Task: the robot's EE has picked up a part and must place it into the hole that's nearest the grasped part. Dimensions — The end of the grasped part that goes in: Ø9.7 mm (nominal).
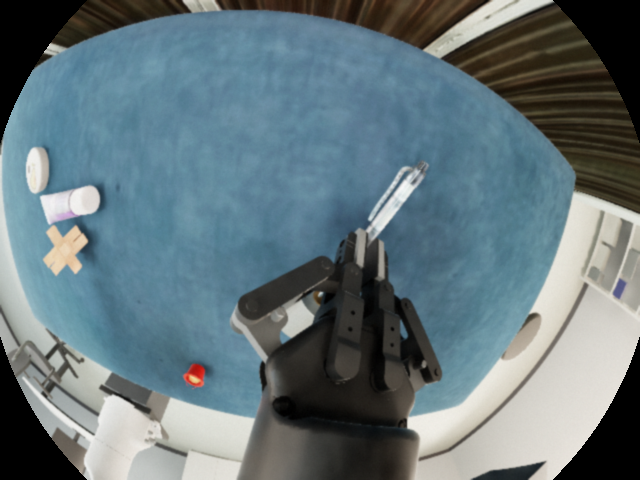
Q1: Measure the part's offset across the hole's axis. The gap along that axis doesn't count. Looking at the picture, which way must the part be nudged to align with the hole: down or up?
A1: Down

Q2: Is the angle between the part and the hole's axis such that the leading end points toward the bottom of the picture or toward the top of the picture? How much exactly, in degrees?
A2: 7.6 degrees down

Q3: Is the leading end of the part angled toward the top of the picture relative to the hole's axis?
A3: no

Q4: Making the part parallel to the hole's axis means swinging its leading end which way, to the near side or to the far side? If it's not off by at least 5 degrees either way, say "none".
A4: none

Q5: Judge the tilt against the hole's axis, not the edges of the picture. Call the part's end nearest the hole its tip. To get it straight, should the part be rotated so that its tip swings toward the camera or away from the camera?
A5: Toward the camera
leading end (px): (319, 295)
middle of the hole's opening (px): (320, 298)
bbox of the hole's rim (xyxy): [314, 292, 326, 305]
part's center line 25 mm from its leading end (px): (334, 278)
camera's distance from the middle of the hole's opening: 21.2 cm
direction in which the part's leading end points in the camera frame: [-0.49, 0.72, 0.49]
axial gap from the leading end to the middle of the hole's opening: 1.4 mm
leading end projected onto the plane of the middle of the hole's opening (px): (318, 296)
